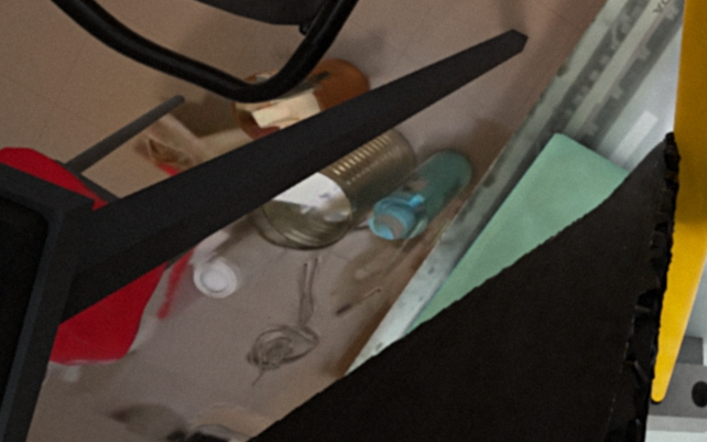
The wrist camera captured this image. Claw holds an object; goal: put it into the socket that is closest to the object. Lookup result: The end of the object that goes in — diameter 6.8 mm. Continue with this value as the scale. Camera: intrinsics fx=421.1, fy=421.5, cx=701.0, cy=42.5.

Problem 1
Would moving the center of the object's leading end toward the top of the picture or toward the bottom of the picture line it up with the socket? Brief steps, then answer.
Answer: Leading end at (658, 391), socket at (655, 391)
Gap along the axis ≈ 12.4 mm
Pushed straight in, it lands at (654, 398)
Its miss has a component of 7.3 px toward the bottom of the picture
Scale that way ≈ 2.83 px/mm
Offset = 7.3 / 2.83 = 2.6 mm
Final answer: up
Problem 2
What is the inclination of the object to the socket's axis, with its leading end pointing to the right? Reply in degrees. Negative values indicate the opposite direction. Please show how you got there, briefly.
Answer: Leading end at (658, 391)
50 mm back along its center line: (665, 352)
If it were straight, that would be at (677, 359)
The difference has a component of 12.2 px to the left
At about 2.75 px/mm, that's 12.2 / 2.75 = 4.4 mm
Its tail end leans asin(4.4 / 50) = 5° that way, so its leading end points to the right
Final answer: 5
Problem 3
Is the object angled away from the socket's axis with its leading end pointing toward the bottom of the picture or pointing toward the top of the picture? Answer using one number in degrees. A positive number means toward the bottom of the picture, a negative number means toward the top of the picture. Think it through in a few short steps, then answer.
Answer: Leading end at (658, 391)
50 mm back along its center line: (665, 352)
If it were straight, that would be at (677, 359)
The difference has a component of 5.9 px toward the top of the picture
At about 3.38 px/mm, that's 5.9 / 3.38 = 1.7 mm
Its tail end leans asin(1.7 / 50) = 2° that way, so its leading end points toward the bottom of the picture
Final answer: 2
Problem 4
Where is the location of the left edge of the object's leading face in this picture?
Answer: (650, 391)
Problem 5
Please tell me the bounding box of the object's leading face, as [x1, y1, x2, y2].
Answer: [650, 382, 665, 401]
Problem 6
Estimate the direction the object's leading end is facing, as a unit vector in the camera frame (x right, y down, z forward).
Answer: [-0.12, 0.78, 0.61]
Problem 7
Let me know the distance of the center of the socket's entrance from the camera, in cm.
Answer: 25.0 cm
